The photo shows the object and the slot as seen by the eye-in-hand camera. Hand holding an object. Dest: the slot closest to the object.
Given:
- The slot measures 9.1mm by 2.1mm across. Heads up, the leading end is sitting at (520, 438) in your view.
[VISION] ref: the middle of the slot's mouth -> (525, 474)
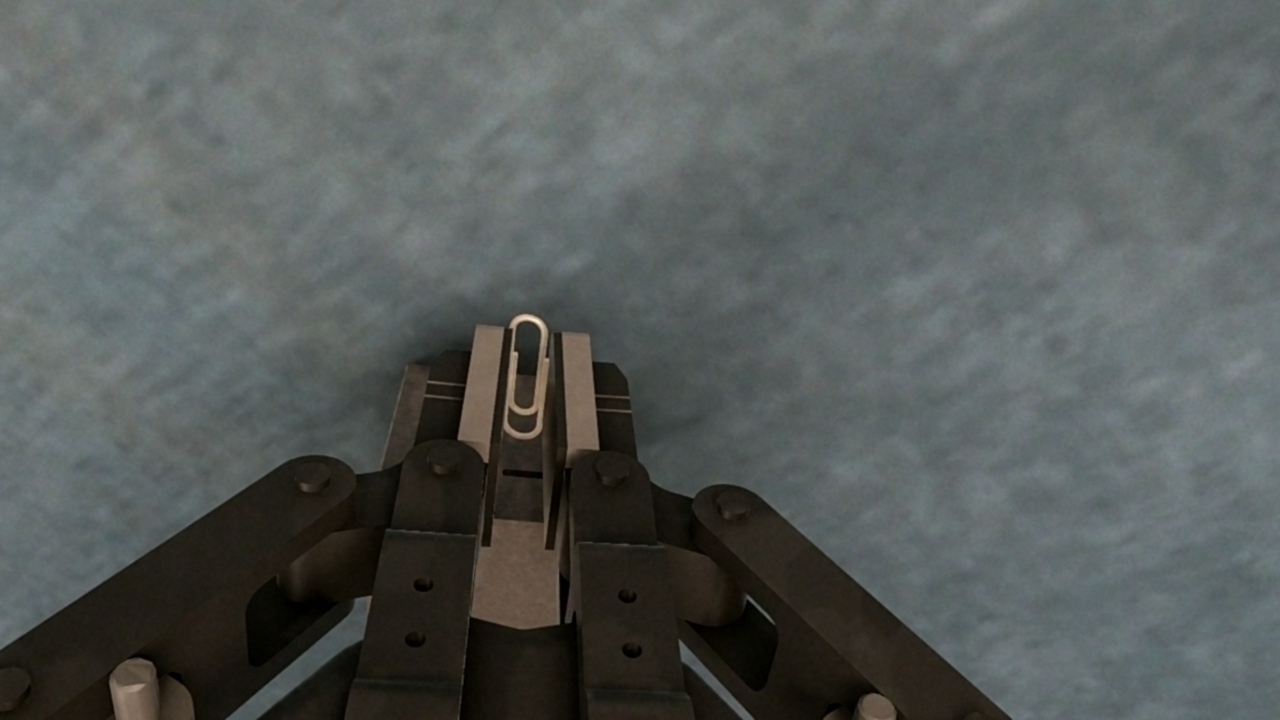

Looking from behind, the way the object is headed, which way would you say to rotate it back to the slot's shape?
Counterclockwise.
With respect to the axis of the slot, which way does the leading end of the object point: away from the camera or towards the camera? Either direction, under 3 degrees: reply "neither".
neither
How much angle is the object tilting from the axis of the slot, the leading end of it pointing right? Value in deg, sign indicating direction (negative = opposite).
-0.4
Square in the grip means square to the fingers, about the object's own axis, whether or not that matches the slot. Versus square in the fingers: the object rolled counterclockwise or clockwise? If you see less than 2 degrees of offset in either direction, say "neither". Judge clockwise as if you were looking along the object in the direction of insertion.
Clockwise
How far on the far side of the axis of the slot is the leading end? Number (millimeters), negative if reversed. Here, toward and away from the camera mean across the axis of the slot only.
4.4
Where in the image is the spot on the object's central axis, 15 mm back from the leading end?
(526, 376)
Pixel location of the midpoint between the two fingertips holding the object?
(527, 392)
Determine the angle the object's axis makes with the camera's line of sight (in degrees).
51.6
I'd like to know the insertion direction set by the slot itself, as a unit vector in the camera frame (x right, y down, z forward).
[-0.13, 0.83, 0.54]
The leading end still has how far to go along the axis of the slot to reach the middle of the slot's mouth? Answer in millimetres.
5.4 mm
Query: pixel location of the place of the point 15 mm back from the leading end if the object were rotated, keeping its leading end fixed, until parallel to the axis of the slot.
(526, 375)
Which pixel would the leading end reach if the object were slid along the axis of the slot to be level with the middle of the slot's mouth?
(518, 459)
